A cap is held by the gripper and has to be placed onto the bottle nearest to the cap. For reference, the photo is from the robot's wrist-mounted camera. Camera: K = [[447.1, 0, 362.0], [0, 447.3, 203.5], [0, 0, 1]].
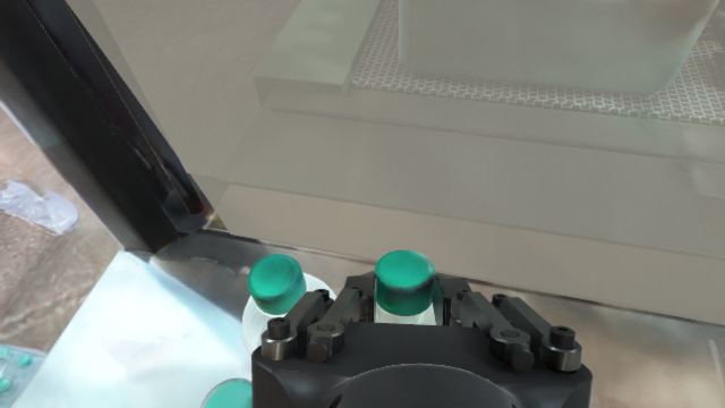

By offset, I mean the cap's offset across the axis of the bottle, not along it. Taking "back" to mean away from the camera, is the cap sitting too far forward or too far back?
too far forward
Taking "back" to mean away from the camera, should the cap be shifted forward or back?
back
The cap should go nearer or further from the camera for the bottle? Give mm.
Further, 2.4 mm.
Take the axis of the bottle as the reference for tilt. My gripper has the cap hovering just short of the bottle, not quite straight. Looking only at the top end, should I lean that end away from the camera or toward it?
Toward the camera.
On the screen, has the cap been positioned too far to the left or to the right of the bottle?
It has been positioned too far to the right.
